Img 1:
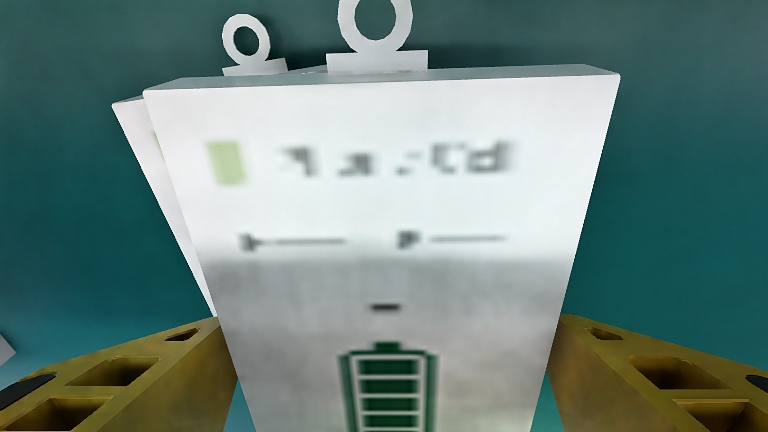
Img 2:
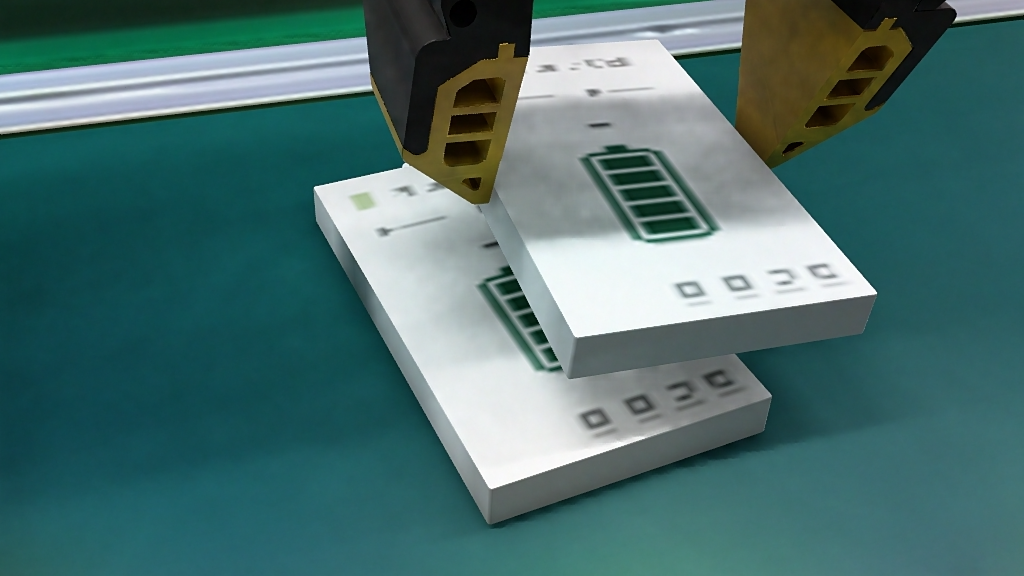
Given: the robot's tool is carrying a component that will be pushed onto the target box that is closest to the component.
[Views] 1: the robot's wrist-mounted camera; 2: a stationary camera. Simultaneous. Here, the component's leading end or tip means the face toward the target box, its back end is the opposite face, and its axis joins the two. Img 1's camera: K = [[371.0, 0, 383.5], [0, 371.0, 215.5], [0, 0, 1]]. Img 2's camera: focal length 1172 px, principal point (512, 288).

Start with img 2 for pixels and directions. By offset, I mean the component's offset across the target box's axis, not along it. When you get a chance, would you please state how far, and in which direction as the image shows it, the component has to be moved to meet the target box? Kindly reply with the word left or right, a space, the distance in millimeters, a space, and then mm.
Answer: left 25 mm
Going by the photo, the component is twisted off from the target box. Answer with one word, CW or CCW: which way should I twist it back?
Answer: CCW
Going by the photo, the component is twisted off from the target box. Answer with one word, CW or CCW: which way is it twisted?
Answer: CW
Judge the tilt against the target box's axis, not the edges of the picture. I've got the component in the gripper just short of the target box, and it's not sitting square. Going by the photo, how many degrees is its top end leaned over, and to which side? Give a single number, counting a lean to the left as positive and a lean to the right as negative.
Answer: -3°
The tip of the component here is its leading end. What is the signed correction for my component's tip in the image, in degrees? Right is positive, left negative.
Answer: 3°
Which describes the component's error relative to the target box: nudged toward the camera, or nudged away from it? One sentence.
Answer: It's nudged away from the camera.
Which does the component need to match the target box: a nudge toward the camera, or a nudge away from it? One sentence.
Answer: It needs a nudge toward the camera.
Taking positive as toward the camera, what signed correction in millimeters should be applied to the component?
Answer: +15 mm
